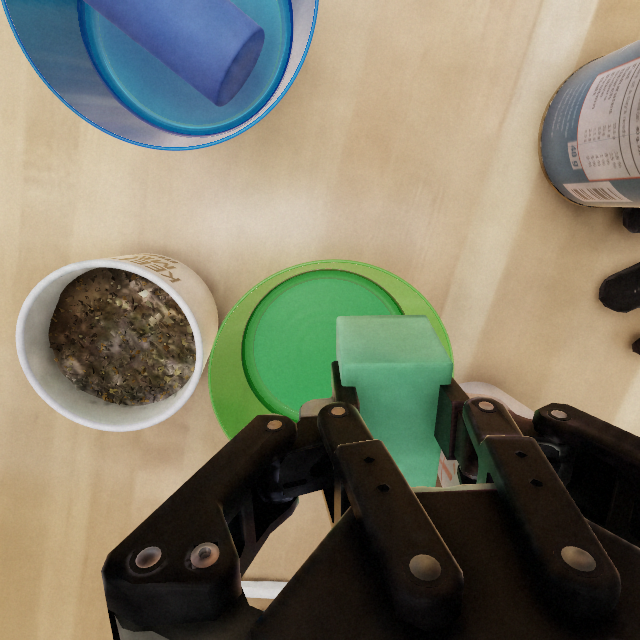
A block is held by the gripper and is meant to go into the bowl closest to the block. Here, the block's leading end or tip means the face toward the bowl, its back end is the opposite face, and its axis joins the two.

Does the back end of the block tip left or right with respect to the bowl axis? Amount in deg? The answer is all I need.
4° left
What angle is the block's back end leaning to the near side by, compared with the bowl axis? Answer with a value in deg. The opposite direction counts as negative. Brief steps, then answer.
If it were straight, the block would be seen about 27° from end-on
It's seen about 36° from end-on
Its back end leans 36 - 27 = 9° to the far side, so its leading end points to the near side
=> -9
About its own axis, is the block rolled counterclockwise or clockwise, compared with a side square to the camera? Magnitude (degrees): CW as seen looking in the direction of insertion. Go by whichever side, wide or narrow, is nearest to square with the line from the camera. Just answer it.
14° clockwise
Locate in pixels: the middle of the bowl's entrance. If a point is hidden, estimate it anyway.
(332, 382)
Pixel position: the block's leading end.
(377, 389)
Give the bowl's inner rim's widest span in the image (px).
241
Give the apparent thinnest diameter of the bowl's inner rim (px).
222
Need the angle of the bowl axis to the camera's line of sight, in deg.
24
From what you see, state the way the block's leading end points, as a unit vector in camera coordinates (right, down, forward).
[-0.01, -0.43, 0.90]
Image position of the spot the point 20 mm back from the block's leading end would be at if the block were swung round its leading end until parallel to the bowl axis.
(385, 411)
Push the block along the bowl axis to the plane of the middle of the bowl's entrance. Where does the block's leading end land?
(371, 375)
